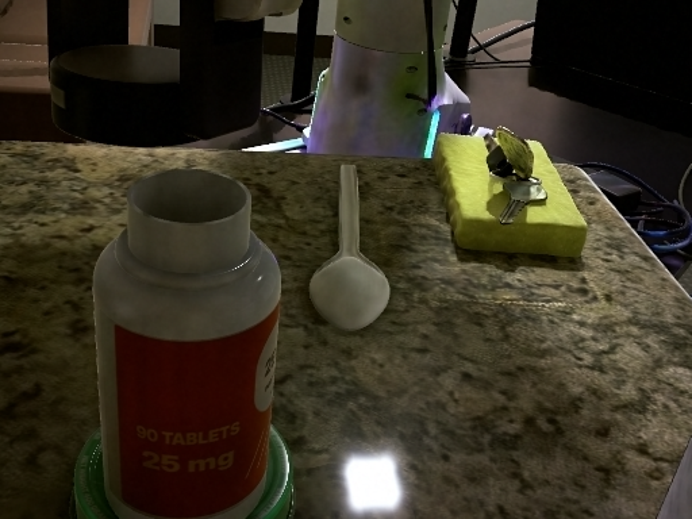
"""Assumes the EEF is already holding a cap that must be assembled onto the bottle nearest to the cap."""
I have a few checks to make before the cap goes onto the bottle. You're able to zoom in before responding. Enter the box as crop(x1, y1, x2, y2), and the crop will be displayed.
crop(0, 0, 370, 370)
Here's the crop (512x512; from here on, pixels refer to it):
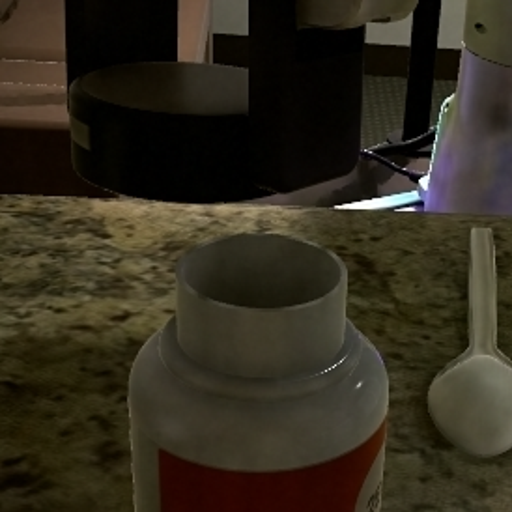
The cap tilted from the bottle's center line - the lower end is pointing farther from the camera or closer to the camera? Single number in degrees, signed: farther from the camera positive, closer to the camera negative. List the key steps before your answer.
If it were straight, the cap would be seen about 67° from end-on
It's seen about 72° from end-on
Its upper end leans 72 - 67 = 5° farther from the camera, so its lower end points closer to the camera
Answer: -5
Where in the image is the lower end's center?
(191, 167)
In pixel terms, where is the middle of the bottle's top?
(262, 269)
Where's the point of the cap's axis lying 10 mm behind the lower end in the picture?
(191, 111)
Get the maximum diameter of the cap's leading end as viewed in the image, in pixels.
233 px
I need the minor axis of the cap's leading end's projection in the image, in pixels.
69 px
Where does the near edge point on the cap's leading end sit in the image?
(188, 204)
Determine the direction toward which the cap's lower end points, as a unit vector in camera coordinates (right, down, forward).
[-0.10, 0.89, 0.44]
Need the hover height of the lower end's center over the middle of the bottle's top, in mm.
19.3 mm
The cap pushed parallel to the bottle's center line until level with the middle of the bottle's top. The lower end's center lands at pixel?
(193, 264)
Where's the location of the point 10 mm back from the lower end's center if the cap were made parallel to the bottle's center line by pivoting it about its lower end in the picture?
(190, 113)
